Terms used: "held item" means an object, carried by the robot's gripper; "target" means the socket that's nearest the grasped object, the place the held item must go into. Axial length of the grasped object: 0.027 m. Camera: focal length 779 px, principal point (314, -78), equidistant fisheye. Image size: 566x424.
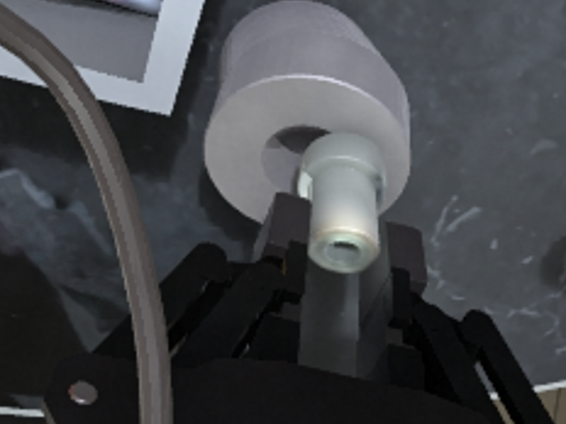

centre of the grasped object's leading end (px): (344, 165)
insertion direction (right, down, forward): [0.08, -0.37, 0.93]
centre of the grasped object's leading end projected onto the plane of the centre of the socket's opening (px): (344, 164)
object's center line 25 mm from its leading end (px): (335, 240)
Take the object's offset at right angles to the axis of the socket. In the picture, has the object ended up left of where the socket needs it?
No
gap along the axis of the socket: 0 mm
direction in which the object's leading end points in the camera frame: [0.10, -0.38, 0.92]
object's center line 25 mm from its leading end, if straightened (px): (337, 239)
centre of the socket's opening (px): (305, 162)
